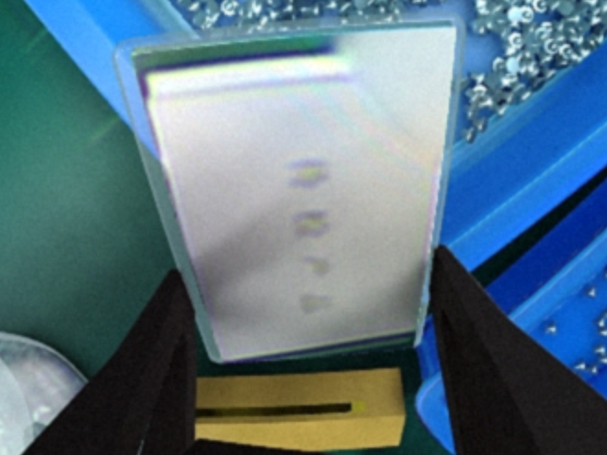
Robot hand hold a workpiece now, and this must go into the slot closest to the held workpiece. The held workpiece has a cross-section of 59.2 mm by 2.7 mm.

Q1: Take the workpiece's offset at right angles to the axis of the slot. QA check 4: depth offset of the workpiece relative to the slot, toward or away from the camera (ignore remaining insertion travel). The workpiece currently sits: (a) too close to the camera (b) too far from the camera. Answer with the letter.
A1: a
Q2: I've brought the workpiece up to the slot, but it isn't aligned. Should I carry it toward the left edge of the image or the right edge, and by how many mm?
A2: The left edge, 18.5 mm
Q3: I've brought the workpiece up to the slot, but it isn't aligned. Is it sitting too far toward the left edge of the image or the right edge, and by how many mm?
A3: The right edge, 18.5 mm
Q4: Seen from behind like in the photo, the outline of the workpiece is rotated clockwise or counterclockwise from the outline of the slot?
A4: counterclockwise
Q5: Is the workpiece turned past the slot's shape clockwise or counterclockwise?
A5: counterclockwise
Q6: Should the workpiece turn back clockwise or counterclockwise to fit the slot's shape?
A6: clockwise
